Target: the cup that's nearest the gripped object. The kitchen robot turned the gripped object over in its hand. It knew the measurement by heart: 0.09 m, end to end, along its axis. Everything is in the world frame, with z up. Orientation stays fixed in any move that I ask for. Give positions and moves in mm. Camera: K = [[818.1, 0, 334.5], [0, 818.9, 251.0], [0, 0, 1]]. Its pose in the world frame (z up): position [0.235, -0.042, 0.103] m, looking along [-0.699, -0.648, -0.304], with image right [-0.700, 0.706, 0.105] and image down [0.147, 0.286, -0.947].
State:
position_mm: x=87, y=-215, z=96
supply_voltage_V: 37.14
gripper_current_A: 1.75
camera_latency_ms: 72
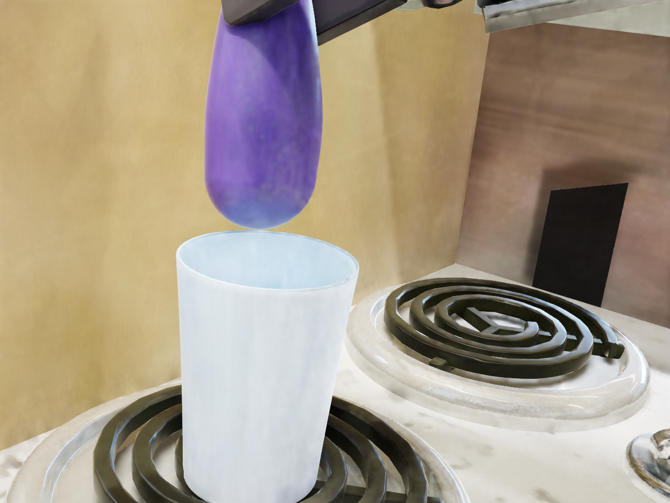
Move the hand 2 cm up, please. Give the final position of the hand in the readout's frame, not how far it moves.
x=87, y=-215, z=116

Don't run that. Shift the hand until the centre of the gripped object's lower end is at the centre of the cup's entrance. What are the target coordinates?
x=90, y=-207, z=91
